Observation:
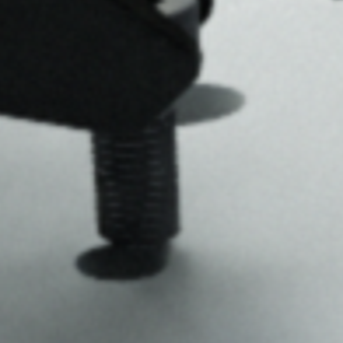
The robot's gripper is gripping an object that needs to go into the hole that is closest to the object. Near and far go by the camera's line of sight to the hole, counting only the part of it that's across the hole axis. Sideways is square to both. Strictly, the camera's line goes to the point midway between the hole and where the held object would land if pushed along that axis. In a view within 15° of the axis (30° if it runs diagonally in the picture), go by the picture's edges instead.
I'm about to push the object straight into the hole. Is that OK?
Not yet. Swing the object's rear end 4 deg to the left and 4 deg away from the viewer, pivoting on its bottom. Move the object 2.2 mm to the left and 3.6 mm toward the viewer. Then push it straight in.
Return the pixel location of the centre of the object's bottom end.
(138, 230)
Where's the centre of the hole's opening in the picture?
(120, 261)
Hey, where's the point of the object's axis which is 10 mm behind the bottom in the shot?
(133, 152)
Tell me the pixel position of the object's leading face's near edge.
(141, 249)
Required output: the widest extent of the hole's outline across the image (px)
91
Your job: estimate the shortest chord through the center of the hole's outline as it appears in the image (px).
36
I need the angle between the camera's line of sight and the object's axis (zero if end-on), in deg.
60
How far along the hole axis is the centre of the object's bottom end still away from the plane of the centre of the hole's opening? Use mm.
1.9 mm
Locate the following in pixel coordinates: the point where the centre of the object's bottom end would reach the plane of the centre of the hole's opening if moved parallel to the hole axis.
(140, 245)
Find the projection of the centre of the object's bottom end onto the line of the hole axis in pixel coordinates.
(117, 246)
